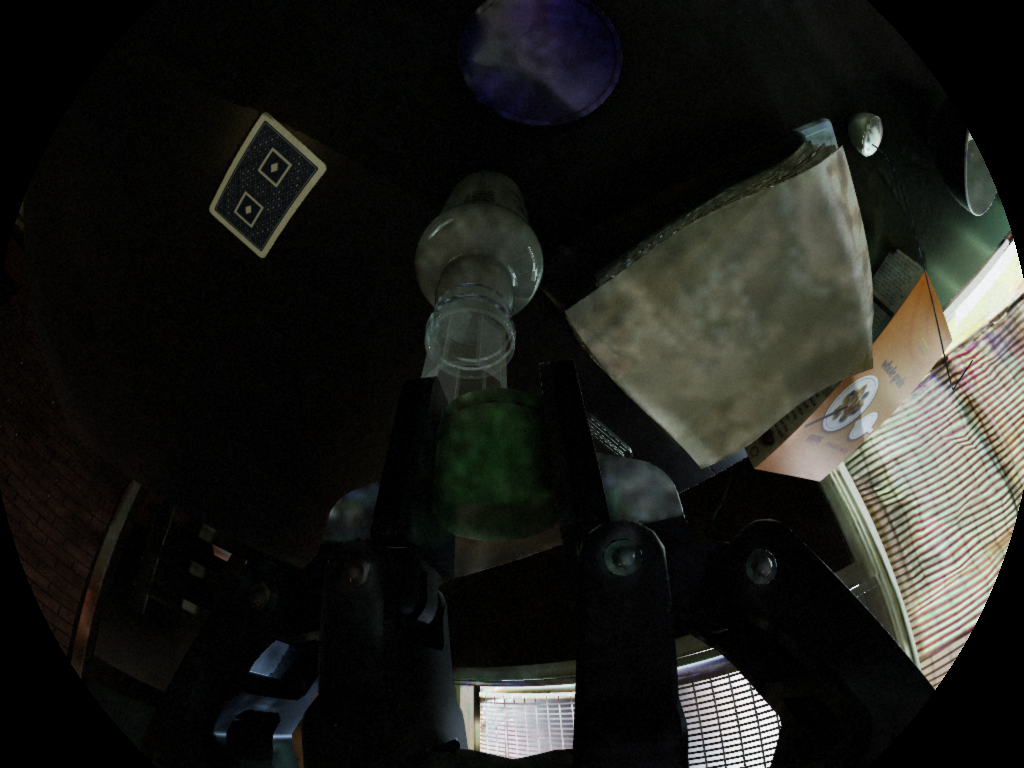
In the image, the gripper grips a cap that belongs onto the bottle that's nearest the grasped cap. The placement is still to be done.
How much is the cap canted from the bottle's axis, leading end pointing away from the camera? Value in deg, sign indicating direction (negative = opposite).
-3

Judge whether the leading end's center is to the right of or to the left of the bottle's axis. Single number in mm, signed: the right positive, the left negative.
7.5

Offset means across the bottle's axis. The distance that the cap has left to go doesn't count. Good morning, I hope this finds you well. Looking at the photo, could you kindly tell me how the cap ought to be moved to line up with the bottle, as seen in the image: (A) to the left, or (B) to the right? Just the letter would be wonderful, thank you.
A

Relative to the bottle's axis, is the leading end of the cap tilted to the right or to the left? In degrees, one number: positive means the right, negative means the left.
-1

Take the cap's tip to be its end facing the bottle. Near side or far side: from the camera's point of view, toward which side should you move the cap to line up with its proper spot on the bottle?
Near side

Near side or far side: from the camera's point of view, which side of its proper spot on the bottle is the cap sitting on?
Far side
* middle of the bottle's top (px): (464, 393)
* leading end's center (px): (496, 425)
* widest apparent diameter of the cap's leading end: 113 px
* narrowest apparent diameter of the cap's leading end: 68 px
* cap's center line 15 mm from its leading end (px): (497, 485)
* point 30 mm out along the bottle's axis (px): (454, 515)
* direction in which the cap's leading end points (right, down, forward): [-0.04, -0.73, 0.68]
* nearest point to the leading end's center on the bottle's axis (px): (462, 414)
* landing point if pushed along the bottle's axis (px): (496, 404)
